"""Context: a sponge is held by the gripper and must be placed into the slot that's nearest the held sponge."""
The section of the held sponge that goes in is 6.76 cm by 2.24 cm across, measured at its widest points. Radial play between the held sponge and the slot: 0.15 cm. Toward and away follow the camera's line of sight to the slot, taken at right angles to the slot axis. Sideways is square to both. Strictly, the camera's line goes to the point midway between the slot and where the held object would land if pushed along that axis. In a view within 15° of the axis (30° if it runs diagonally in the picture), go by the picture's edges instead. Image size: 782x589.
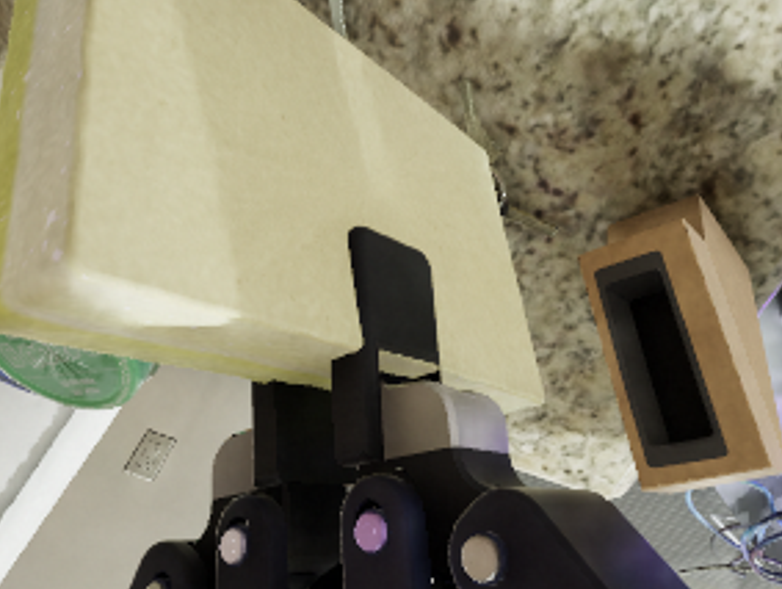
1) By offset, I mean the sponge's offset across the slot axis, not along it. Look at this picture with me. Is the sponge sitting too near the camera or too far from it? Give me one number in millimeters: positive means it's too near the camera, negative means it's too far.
+7.0 mm
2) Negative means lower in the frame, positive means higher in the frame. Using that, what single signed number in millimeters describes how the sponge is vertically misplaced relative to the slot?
-4.4 mm
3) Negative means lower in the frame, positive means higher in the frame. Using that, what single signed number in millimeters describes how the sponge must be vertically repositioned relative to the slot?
+4.4 mm
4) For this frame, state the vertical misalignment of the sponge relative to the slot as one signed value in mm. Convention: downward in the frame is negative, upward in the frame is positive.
-4.4 mm
